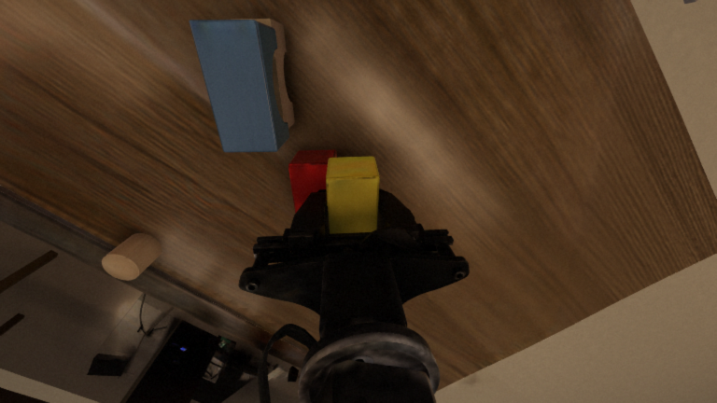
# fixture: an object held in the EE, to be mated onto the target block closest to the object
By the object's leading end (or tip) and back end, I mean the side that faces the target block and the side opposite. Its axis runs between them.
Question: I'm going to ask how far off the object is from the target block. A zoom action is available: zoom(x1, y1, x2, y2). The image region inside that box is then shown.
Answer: zoom(270, 90, 470, 290)
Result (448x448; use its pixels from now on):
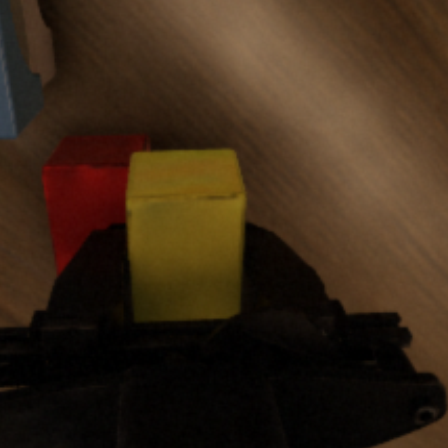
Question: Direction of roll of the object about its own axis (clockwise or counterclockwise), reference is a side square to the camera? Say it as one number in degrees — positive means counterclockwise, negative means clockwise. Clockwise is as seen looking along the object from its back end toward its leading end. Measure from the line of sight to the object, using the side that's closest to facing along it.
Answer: -3.8
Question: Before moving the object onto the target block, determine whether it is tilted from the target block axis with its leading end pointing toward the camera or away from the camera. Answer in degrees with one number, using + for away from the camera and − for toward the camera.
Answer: -3.4
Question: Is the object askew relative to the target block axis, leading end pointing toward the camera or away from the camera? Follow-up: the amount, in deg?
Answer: 3.4 deg toward
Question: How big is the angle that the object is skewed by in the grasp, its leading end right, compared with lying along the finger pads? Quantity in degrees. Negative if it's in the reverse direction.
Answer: 0.2
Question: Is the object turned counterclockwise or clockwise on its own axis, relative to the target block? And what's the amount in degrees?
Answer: 1.4 deg clockwise
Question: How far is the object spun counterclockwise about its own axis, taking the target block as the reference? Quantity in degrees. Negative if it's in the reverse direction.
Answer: -1.4
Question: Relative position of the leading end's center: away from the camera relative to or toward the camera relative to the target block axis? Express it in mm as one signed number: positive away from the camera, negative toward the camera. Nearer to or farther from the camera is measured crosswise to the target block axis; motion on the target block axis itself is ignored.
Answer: -13.9
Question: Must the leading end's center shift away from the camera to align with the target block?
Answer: Yes
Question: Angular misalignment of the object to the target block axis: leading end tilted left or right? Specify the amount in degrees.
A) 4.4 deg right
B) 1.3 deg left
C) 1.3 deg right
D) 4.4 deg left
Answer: D
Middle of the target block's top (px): x=100, y=254
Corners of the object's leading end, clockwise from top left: x=128, y=149, x=235, y=147, x=228, y=317, x=138, y=320
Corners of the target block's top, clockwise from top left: x=38, y=164, x=142, y=163, x=153, y=331, x=64, y=332
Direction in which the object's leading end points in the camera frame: [-0.07, -0.53, 0.84]
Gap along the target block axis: 7.4 mm
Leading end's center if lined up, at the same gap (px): x=96, y=265
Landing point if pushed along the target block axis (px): x=183, y=230
